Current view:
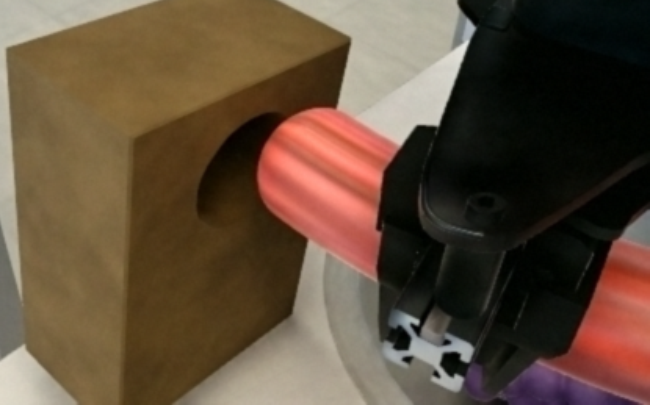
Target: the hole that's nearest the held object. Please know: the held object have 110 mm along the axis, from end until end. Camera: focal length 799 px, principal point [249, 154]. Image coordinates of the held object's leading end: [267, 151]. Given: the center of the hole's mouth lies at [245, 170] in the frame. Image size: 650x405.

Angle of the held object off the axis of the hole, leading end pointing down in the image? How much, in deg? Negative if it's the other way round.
9
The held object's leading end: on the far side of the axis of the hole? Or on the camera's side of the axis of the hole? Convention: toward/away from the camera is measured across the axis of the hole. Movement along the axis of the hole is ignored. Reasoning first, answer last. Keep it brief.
Leading end at [267, 151], hole at [245, 170]
Gap along the axis ≈ 6.3 mm
Pushed straight in, it lands at [245, 137]
Its miss has a component of 18.4 px towards the camera
Scale that way ≈ 2.28 px/mm
Offset = 18.4 / 2.28 = 8.1 mm
Answer: camera's side
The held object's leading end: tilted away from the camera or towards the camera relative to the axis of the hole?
towards
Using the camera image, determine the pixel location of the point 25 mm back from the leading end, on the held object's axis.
[373, 195]
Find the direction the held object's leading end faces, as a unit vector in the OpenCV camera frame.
[-0.86, -0.37, 0.36]
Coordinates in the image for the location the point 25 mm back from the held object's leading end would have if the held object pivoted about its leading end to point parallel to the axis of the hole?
[359, 209]
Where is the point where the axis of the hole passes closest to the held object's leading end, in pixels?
[266, 184]
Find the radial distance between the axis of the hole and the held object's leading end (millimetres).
10.2
